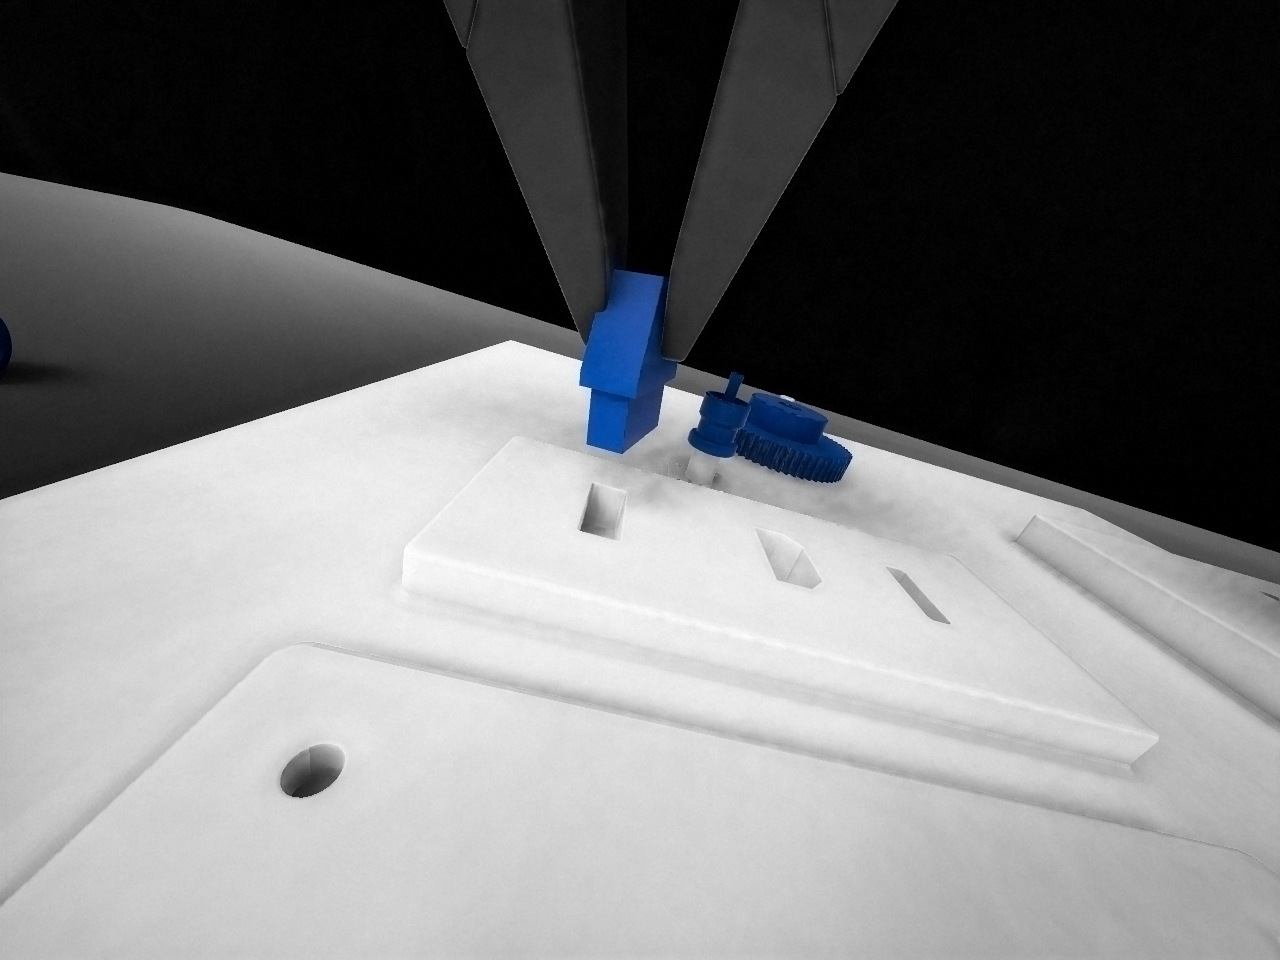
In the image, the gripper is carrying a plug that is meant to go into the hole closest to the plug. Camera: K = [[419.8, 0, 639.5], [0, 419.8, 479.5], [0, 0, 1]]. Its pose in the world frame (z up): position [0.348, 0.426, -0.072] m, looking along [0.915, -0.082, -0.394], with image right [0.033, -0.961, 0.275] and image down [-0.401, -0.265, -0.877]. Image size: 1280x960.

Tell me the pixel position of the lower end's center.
[625, 434]
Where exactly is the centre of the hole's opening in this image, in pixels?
[605, 508]
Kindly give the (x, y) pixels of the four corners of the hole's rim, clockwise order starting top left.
[592, 481], [627, 491], [620, 540], [577, 529]
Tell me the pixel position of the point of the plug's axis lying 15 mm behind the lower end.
[636, 348]
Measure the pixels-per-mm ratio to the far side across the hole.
2.5
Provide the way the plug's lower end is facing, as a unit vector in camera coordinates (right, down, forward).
[-0.14, 0.89, 0.43]
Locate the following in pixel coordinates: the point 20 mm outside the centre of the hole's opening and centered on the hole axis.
[633, 408]
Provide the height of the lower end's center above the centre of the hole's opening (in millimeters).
14 mm
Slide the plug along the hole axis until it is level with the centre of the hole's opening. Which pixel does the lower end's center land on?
[605, 502]
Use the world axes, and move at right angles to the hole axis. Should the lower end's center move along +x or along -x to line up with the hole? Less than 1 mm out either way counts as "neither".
-x
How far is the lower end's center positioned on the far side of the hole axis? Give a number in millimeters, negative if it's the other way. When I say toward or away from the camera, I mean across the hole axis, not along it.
2
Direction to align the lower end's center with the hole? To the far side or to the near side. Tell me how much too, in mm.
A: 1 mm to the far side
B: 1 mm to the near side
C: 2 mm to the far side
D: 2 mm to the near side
D
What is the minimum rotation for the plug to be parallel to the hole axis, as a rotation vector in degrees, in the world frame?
[8, 2, 0]
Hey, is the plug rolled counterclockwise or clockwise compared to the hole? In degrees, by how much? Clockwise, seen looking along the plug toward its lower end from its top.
clockwise, 18 degrees
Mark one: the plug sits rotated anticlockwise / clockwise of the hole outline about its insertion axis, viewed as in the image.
clockwise
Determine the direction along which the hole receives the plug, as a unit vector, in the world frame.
[0.00, 0.00, -1.00]
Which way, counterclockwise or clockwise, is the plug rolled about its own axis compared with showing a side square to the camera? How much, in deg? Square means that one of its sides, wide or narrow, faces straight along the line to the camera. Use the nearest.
clockwise, 20 degrees
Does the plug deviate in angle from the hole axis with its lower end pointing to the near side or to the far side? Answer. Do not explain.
far side
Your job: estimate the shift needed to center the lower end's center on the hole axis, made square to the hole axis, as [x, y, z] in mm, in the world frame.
[-2.1, -0.1, 0.0]
